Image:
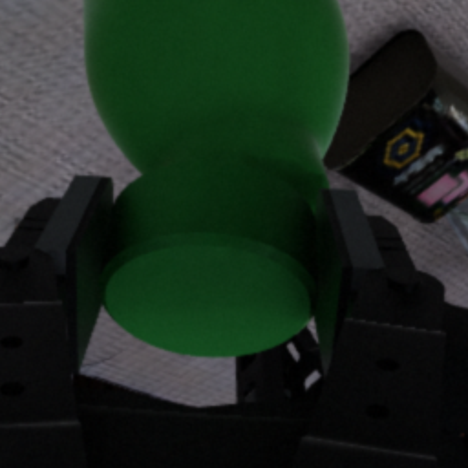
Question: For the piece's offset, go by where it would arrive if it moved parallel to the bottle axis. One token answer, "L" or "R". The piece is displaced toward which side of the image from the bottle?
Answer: L

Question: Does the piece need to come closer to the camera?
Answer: No.

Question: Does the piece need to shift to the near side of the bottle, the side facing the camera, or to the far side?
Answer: far

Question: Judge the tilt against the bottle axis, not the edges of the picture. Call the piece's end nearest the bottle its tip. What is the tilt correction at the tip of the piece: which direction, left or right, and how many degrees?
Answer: Left, 10.4°
